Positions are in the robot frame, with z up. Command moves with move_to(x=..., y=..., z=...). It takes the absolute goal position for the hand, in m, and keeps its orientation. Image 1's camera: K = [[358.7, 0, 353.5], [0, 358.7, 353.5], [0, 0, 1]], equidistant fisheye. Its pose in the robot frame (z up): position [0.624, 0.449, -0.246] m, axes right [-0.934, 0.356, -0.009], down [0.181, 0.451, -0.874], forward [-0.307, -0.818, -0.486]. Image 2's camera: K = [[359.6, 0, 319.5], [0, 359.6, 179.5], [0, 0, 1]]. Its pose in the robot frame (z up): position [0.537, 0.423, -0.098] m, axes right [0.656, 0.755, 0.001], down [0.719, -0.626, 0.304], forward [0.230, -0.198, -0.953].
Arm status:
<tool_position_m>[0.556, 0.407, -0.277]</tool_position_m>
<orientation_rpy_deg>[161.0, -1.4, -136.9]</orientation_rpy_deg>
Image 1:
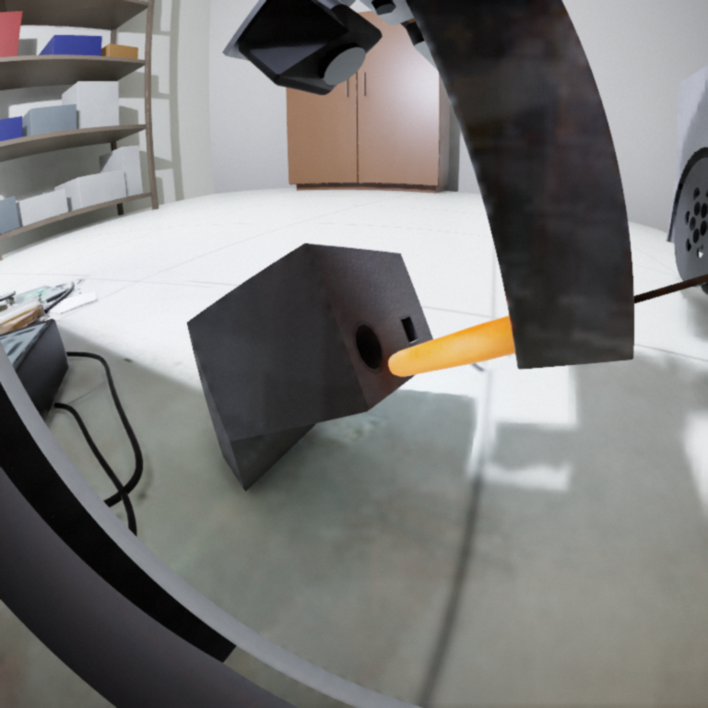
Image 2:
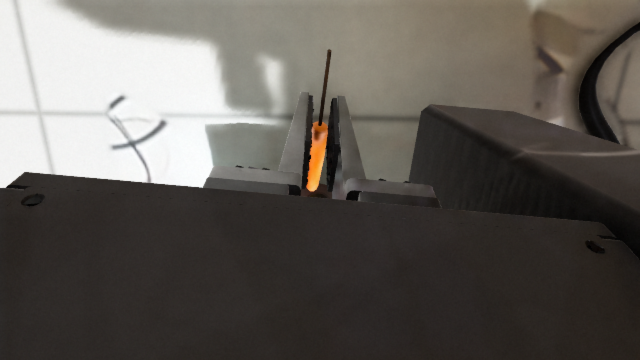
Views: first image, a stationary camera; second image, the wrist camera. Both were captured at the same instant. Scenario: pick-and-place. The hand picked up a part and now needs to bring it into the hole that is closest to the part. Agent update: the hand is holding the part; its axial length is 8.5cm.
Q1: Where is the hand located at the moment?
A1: [0.556, 0.407, -0.277]
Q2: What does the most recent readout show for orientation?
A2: [161.0, -1.4, -136.9]
